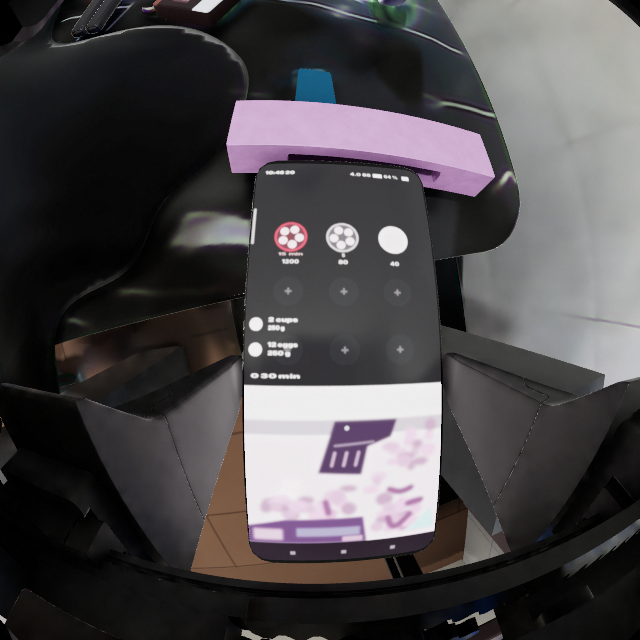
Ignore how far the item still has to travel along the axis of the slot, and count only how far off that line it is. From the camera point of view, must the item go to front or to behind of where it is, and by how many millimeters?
To behind, 6.8 mm
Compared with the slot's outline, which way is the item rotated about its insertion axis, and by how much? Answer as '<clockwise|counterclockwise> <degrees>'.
counterclockwise 4
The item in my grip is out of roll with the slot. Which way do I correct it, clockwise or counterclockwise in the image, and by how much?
Clockwise, by 4°.
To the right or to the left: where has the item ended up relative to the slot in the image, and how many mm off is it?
To the left, 12.0 mm
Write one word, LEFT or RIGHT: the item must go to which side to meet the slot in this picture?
RIGHT
